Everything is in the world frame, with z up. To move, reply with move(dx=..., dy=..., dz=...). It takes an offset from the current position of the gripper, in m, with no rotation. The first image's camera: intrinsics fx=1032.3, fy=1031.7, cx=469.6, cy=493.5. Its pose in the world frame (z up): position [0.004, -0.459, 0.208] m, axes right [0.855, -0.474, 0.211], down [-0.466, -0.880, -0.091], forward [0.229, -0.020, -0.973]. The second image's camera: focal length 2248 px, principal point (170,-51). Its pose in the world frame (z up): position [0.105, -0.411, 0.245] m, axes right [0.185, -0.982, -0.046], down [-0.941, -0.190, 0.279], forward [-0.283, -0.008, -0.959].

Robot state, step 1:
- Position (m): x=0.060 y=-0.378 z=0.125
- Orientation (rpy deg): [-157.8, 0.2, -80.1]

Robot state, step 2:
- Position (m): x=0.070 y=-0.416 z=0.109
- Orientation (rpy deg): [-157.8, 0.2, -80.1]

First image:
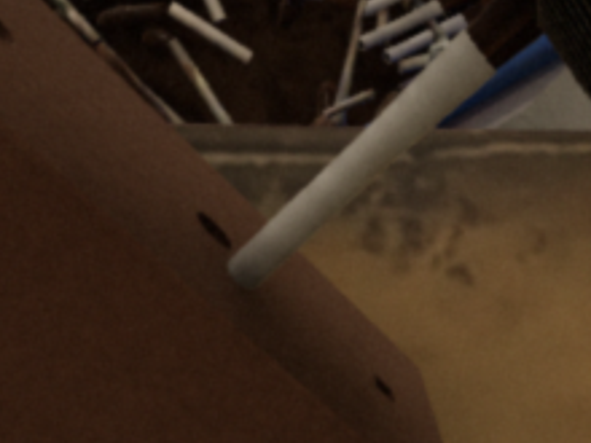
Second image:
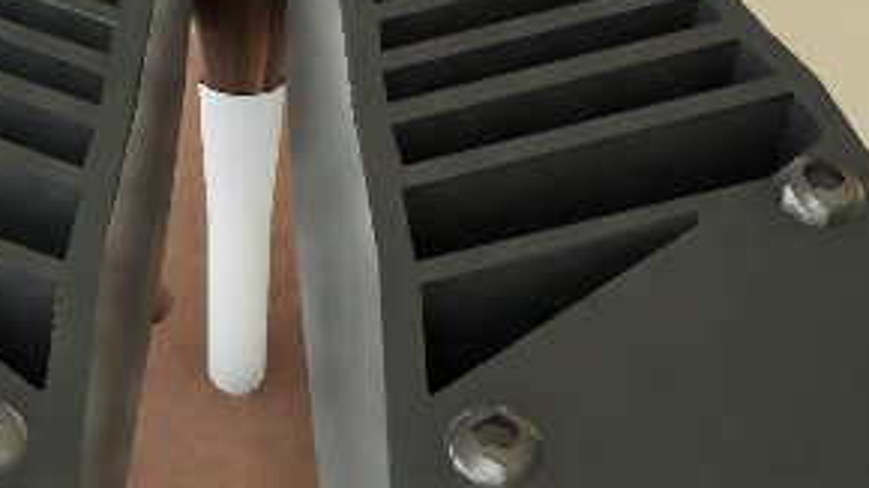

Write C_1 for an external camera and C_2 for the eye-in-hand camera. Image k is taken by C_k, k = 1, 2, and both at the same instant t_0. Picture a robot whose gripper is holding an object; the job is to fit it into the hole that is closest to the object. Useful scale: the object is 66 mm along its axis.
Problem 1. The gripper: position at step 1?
x=0.060 y=-0.378 z=0.125
